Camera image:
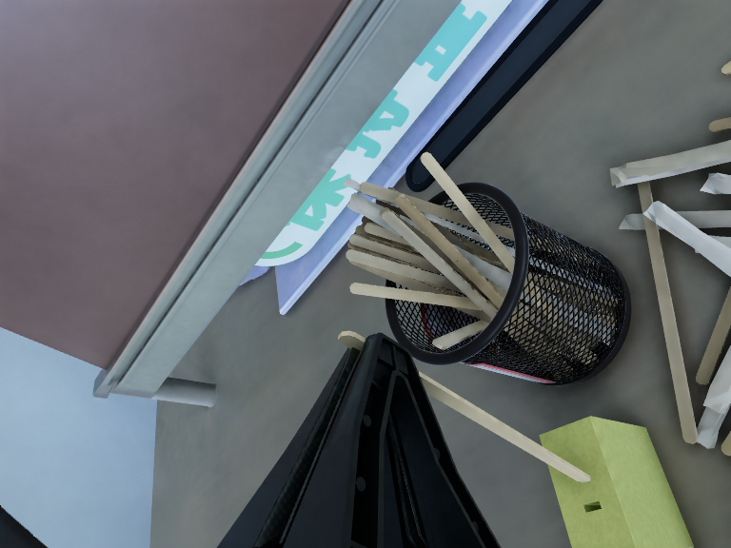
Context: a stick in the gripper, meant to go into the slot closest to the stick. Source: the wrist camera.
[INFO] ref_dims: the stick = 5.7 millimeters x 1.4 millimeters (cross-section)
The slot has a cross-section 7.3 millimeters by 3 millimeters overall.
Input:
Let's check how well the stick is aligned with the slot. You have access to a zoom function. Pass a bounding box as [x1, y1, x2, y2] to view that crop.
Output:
[520, 448, 620, 548]
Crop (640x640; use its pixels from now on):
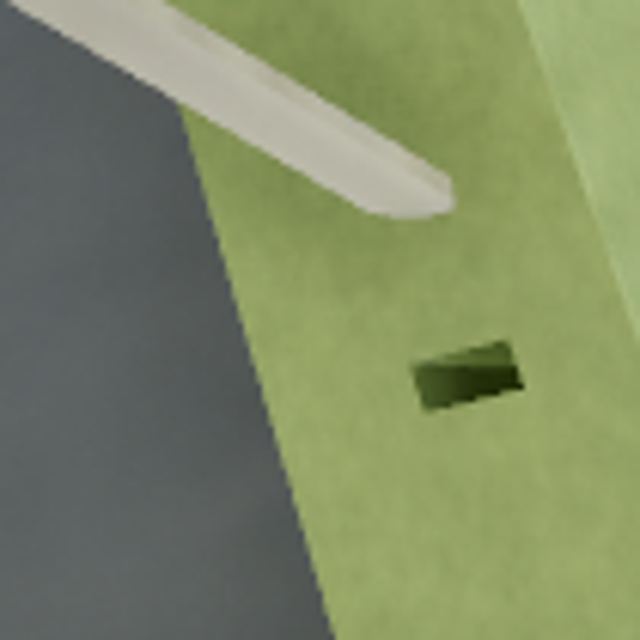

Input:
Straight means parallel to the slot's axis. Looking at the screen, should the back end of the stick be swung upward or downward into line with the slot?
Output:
downward

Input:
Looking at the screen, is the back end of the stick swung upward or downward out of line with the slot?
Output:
upward

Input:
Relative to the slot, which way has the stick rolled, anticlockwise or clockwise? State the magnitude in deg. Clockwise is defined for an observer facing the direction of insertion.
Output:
clockwise, 5.9°

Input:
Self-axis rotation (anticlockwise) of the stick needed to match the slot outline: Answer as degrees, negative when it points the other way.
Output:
5.9

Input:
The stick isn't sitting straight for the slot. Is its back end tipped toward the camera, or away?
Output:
Toward

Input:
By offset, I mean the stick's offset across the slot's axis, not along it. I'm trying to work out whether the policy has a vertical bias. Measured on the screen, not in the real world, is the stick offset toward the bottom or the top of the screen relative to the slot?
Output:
Top

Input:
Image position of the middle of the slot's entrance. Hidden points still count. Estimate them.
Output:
(465, 376)

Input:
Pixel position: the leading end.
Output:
(426, 205)

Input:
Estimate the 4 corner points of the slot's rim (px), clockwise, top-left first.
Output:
(408, 364), (508, 339), (524, 389), (424, 413)

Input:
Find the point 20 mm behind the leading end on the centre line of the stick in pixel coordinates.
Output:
(272, 112)

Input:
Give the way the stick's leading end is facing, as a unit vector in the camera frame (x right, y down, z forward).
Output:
[0.69, 0.49, 0.53]

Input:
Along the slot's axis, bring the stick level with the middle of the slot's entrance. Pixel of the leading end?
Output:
(470, 208)
